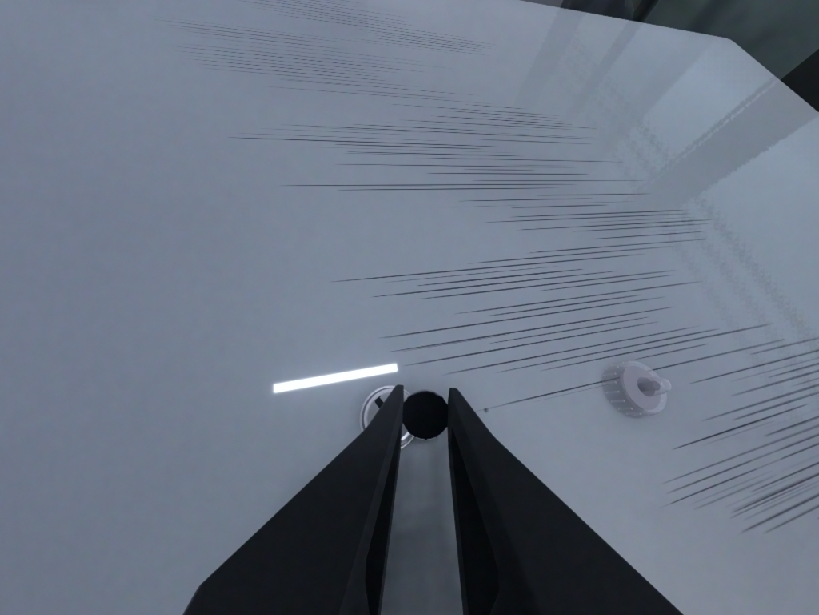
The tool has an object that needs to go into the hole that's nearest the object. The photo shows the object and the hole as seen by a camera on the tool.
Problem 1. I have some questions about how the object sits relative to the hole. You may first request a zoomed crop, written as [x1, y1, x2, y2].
[350, 340, 510, 500]
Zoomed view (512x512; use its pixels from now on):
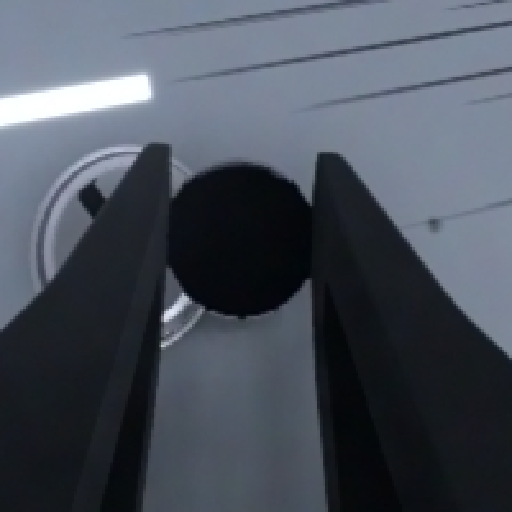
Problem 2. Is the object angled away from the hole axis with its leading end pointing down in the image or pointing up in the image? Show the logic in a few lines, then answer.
Leading end at [239, 231]
10 mm back along its center line: [241, 264]
If it were straight, that would be at [258, 230]
The difference has a component of 33.8 px down in the image
At about 9.13 px/mm, that's 33.8 / 9.13 = 3.7 mm
Its rear end leans asin(3.7 / 10) = 22° that way, so its leading end points up in the image
=> up
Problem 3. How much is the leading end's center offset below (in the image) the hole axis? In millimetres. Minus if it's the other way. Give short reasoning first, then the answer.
Leading end at [239, 231], hole at [131, 245]
Gap along the axis ≈ 16.3 mm
Pushed straight in, it lands at [215, 233]
Its miss has a component of 12.5 px up in the image
Scale that way ≈ 7.35 px/mm
Offset = 12.5 / 7.35 = 1.7 mm
=> -1.7
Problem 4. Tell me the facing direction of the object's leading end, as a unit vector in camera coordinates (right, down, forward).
[0.04, 0.03, 1.00]
